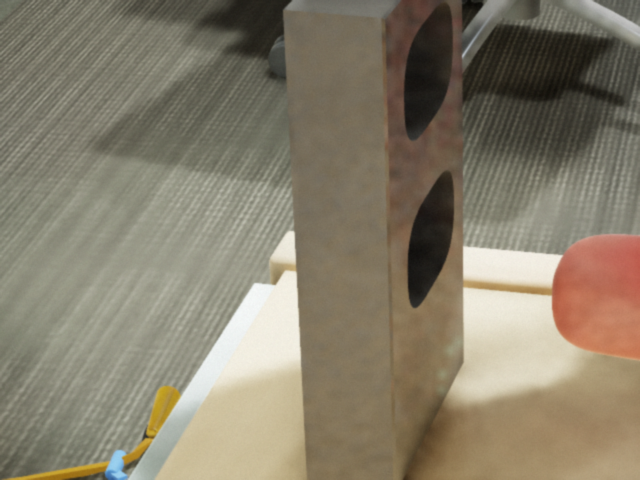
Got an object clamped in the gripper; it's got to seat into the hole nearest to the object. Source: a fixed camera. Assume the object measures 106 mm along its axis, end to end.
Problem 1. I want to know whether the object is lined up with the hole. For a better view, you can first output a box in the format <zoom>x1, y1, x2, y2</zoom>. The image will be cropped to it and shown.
<zoom>270, 110, 640, 480</zoom>
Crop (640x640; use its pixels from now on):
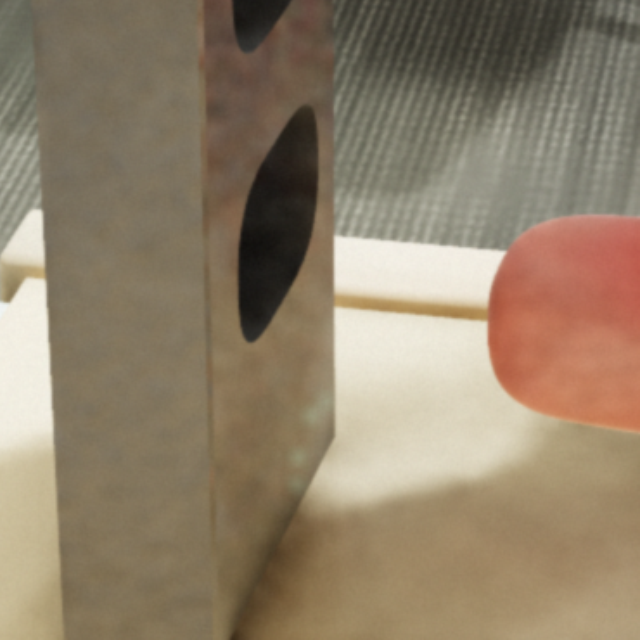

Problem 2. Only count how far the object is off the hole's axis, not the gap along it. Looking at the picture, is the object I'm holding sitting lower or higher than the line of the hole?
lower

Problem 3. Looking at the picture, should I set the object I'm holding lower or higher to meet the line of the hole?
higher

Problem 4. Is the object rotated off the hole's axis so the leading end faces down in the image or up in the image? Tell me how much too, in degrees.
0°

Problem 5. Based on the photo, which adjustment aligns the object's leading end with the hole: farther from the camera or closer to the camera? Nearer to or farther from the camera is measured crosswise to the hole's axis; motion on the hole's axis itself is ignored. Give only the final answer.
Closer

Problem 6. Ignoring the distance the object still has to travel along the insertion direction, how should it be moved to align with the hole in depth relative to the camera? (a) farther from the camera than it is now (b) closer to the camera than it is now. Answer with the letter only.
b
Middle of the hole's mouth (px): (279, 221)
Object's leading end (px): (491, 305)
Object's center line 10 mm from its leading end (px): (566, 313)
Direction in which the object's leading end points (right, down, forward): [-0.95, -0.11, 0.30]
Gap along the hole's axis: 28.4 mm
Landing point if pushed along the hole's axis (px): (285, 279)
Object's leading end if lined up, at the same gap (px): (489, 246)
